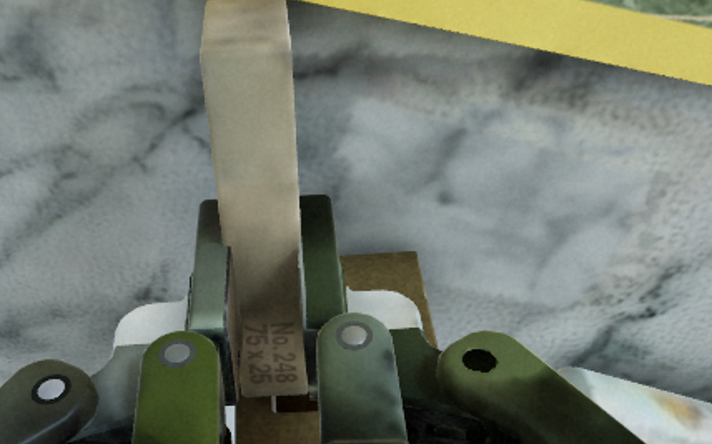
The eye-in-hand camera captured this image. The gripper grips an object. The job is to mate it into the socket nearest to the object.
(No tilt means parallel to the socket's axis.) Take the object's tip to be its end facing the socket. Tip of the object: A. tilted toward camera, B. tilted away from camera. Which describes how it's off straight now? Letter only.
A
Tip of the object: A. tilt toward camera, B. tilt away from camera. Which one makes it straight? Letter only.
B
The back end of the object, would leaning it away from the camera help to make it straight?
No
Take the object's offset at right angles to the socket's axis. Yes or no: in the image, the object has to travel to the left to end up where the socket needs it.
No
